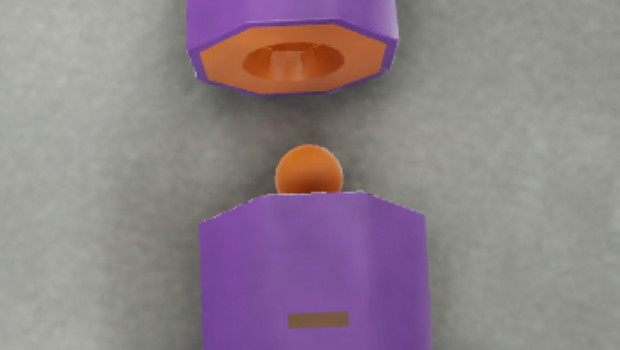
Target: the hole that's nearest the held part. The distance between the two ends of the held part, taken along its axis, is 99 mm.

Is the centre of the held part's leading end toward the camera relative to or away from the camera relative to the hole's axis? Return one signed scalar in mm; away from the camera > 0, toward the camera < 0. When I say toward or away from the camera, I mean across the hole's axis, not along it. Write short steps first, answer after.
Leading end at (307, 148), hole at (293, 61)
Gap along the axis ≈ 15.2 mm
Pushed straight in, it lands at (303, 59)
Its miss has a component of 1.6 px toward the camera
Scale that way ≈ 2.14 px/mm
Offset = 1.6 / 2.14 = 0.7 mm
Final answer: -0.7
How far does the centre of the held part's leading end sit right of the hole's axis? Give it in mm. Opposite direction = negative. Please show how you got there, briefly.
Leading end at (307, 148), hole at (293, 61)
Gap along the axis ≈ 15.2 mm
Pushed straight in, it lands at (303, 59)
Its miss has a component of 9.8 px right
Scale that way ≈ 5.98 px/mm
Offset = 9.8 / 5.98 = 1.6 mm
Final answer: 1.6
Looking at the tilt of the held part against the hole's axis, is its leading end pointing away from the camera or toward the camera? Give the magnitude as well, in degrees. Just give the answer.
Away, 11 deg
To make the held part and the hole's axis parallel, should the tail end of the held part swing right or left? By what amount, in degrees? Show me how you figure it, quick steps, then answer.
Leading end at (307, 148)
30 mm back along its center line: (316, 327)
If it were straight, that would be at (316, 332)
The difference has a component of 0.8 px left
At about 6.44 px/mm, that's 0.8 / 6.44 = 0.1 mm
Its tail end leans asin(0.1 / 30) = 0° that way
Final answer: 0 deg
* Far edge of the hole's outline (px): (294, 78)
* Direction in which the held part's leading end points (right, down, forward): [-0.04, -0.94, 0.34]
